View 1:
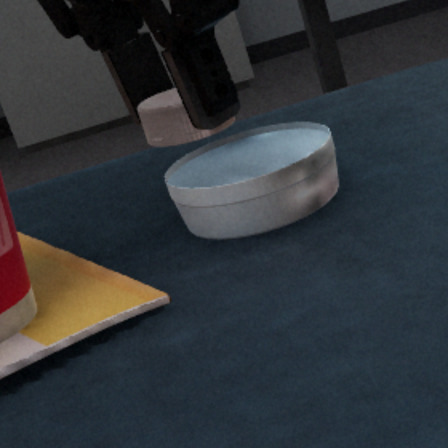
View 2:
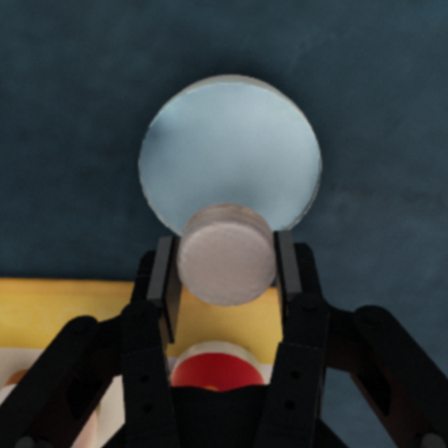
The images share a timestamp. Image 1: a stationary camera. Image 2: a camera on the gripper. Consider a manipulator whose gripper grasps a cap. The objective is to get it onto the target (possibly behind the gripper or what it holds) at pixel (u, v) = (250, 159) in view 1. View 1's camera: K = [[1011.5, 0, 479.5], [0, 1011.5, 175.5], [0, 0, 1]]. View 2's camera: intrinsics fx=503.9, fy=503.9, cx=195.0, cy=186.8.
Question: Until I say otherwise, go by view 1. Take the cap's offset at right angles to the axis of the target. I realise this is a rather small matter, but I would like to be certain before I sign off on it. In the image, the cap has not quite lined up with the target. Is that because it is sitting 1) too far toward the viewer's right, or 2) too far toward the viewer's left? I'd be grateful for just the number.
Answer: 2
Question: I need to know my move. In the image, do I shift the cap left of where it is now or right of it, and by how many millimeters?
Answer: Right of it, 20.6 mm
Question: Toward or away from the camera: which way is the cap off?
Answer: Toward the camera
